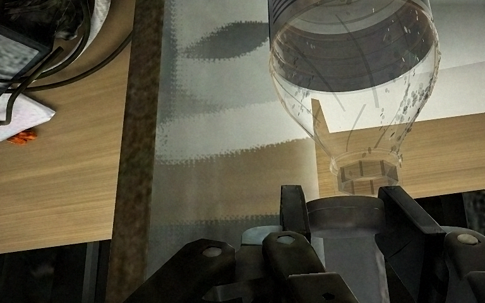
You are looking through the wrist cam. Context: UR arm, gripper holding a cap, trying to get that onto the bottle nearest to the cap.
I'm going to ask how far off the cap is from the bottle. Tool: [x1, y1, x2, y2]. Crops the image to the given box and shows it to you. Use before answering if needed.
[240, 103, 440, 303]
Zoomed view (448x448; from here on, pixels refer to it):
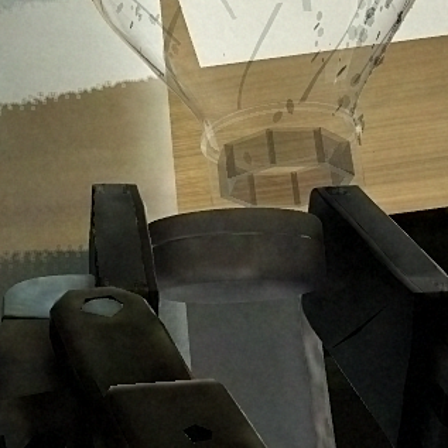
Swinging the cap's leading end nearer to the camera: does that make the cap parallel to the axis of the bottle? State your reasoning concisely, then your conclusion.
If it were straight, the cap would be seen about 71° from end-on
It's seen about 79° from end-on
Its tail end leans 79 - 71 = 8° further from the camera, so its leading end points nearer to the camera
Answer: no
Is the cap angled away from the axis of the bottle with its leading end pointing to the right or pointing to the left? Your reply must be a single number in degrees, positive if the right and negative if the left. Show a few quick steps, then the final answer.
Leading end at (229, 226)
10 mm back along its center line: (234, 294)
If it were straight, that would be at (235, 293)
The difference has a component of 1.8 px to the left
At about 7.07 px/mm, that's 1.8 / 7.07 = 0.3 mm
Its tail end leans asin(0.3 / 10) = 2° that way, so its leading end points to the right
Answer: 2
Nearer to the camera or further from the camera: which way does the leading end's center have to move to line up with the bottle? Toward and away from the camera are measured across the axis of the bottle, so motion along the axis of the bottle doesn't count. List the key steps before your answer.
Leading end at (229, 226), bottle at (286, 186)
Gap along the axis ≈ 10.1 mm
Pushed straight on, it lands at (222, 163)
Its miss has a component of 29.9 px nearer to the camera
Scale that way ≈ 2.33 px/mm
Offset = 29.9 / 2.33 = 12.8 mm
Answer: further
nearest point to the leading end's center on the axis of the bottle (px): (294, 247)
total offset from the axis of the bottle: 15.8 mm
